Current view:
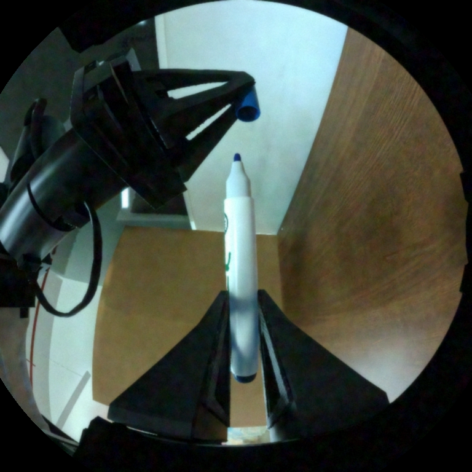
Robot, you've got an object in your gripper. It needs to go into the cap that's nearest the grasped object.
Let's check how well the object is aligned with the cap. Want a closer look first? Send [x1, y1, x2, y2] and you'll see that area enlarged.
[180, 60, 330, 210]
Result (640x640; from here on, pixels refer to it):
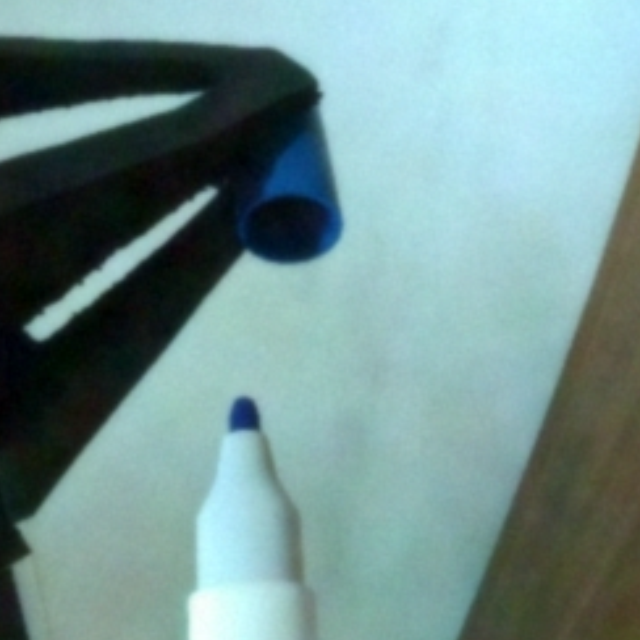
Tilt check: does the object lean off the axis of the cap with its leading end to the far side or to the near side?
near side
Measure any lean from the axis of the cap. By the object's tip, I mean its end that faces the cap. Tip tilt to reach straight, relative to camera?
7° away from the camera.
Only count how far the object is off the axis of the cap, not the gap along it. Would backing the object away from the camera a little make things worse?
Yes
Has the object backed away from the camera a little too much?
Yes
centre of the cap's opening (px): (290, 229)
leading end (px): (243, 396)
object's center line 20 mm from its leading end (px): (249, 538)
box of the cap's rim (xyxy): [243, 195, 336, 260]
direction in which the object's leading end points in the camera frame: [-0.03, -1.00, 0.07]
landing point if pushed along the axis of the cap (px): (236, 251)
